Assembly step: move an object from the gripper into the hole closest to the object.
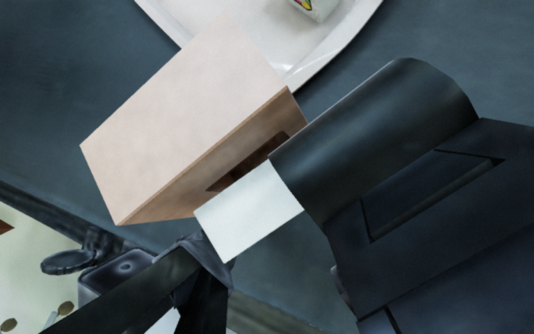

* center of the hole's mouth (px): (258, 167)
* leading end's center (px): (245, 183)
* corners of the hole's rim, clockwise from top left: (203, 191), (282, 129), (301, 148), (242, 193)
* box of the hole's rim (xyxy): [203, 129, 301, 193]
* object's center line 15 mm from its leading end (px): (265, 213)
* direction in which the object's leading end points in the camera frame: [-0.55, -0.82, 0.16]
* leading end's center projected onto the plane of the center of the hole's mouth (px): (240, 175)
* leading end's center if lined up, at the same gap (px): (263, 174)

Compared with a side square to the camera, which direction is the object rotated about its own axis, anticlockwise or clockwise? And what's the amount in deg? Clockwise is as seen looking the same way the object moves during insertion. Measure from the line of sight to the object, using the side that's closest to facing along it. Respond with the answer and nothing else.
11 deg anticlockwise

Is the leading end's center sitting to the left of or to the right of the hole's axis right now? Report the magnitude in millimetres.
8.4 mm left

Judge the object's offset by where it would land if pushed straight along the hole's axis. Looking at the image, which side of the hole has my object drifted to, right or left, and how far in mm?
Left, 8.4 mm

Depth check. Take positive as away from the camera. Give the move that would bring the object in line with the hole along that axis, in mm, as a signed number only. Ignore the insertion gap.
+4.7

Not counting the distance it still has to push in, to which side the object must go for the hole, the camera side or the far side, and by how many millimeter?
To the far side, 4.7 mm.

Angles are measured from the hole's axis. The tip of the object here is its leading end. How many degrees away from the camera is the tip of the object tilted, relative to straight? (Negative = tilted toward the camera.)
-7°

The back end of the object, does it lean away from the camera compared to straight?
Yes

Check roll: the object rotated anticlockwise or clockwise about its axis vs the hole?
clockwise
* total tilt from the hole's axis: 7 deg
